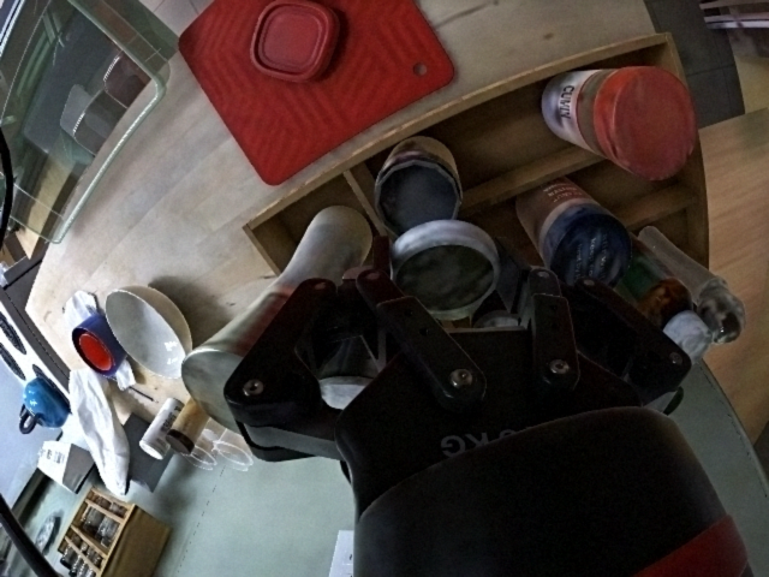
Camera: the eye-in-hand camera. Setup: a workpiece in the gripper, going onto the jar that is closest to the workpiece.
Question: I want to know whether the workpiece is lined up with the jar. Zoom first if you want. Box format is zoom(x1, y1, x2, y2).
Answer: zoom(280, 90, 560, 370)
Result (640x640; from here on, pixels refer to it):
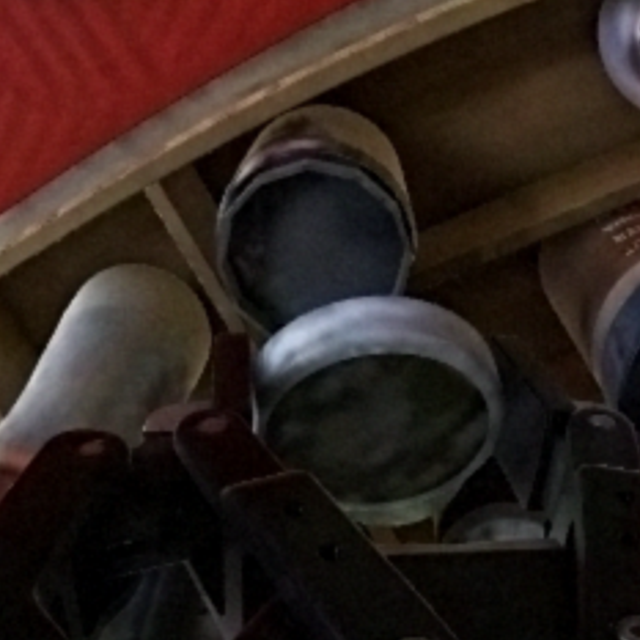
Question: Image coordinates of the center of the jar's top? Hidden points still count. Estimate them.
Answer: (313, 260)
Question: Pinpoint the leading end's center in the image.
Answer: (371, 394)
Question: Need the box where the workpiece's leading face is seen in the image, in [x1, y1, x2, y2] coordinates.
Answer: [245, 293, 494, 473]
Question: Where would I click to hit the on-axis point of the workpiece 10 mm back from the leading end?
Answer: (376, 429)
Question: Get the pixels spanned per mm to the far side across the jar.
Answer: 3.8
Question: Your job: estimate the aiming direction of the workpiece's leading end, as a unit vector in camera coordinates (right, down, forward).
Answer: [0.01, -0.77, 0.64]
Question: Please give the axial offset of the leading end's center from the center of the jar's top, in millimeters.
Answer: 36.8 mm
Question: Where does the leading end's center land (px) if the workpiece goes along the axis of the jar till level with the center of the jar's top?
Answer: (368, 326)
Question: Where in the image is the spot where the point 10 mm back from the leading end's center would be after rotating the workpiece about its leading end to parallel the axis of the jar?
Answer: (372, 417)
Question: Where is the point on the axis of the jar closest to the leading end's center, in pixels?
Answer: (304, 317)
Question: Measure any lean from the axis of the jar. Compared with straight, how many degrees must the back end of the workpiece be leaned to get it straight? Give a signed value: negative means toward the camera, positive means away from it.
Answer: -18°
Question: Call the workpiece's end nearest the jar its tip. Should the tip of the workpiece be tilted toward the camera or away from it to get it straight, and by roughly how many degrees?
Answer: Away from the camera, 18°
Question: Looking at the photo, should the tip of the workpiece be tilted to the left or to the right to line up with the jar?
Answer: To the right.
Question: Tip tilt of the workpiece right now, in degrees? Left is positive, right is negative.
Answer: +6°
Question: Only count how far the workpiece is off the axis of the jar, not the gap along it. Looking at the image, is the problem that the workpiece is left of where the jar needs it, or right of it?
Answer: It's right of it.
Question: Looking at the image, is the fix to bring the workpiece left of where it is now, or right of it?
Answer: The fix is to bring it left.
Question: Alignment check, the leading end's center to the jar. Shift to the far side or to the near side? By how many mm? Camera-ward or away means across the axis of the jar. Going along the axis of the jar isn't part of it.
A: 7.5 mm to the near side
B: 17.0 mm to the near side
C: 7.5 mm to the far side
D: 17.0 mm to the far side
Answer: B
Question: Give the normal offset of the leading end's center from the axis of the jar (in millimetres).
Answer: 22.4 mm
